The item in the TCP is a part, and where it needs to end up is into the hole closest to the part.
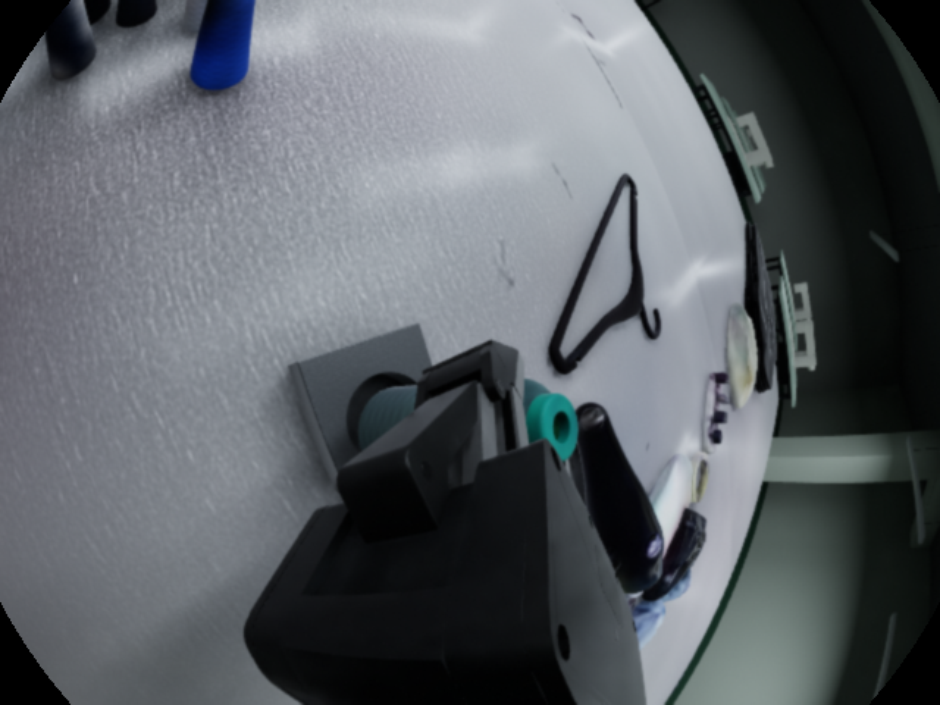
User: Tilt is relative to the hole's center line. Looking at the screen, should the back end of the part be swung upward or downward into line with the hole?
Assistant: downward

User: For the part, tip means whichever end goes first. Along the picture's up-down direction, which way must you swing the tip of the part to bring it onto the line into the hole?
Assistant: Upward

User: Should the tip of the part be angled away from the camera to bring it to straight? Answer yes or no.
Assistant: yes

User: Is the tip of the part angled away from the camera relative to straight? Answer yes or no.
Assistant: no

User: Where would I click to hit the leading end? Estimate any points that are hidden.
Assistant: (397, 433)

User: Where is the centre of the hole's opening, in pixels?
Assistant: (391, 419)

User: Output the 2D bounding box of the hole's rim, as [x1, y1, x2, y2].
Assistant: [346, 372, 431, 465]

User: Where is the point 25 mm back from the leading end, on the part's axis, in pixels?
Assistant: (422, 433)

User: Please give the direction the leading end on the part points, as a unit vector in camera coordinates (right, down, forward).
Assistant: [-0.69, 0.18, 0.70]

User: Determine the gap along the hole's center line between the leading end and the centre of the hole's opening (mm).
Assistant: 10.1

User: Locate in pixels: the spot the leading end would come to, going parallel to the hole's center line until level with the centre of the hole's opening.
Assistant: (390, 431)
